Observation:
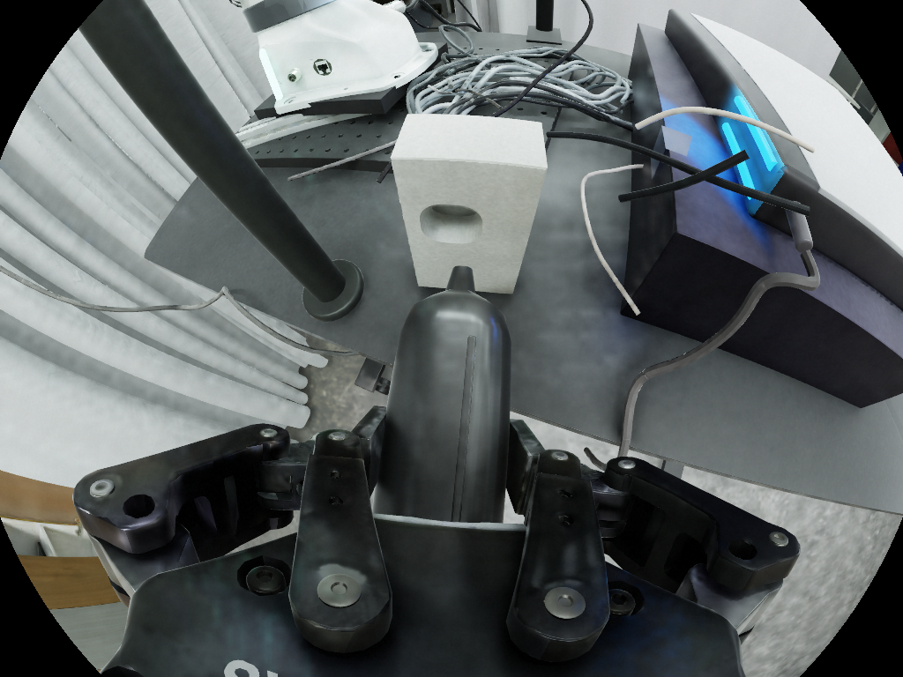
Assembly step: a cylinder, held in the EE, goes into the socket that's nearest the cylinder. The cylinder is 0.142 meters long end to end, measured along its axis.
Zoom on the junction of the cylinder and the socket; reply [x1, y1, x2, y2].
[350, 160, 700, 510]
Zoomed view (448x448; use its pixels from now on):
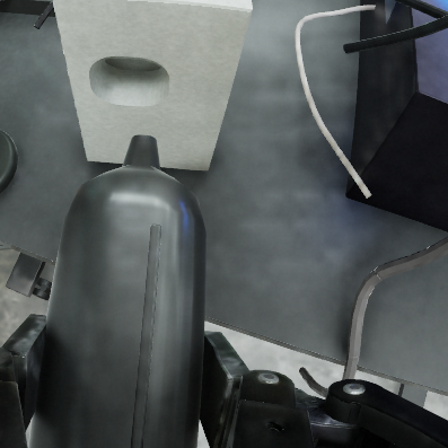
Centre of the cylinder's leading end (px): (143, 142)
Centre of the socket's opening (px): (129, 83)
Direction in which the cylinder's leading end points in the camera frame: [0.09, -0.91, 0.39]
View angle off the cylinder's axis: 55 deg
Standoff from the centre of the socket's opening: 29.0 mm
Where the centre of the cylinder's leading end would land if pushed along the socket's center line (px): (150, 81)
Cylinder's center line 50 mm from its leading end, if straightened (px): (128, 276)
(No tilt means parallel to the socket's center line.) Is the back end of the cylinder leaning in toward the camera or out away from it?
toward
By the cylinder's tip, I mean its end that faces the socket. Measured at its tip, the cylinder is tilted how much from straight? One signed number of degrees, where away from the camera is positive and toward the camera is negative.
+3°
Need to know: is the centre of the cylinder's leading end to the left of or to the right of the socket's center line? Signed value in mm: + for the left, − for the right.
-8.4
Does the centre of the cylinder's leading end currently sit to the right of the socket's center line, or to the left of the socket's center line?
Right
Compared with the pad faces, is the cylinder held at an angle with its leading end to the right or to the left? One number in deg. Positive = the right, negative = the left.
0
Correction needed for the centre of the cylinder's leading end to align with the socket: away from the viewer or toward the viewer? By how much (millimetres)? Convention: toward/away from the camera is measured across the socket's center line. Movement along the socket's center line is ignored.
Away, 2.6 mm
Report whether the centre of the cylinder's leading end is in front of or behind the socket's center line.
In front
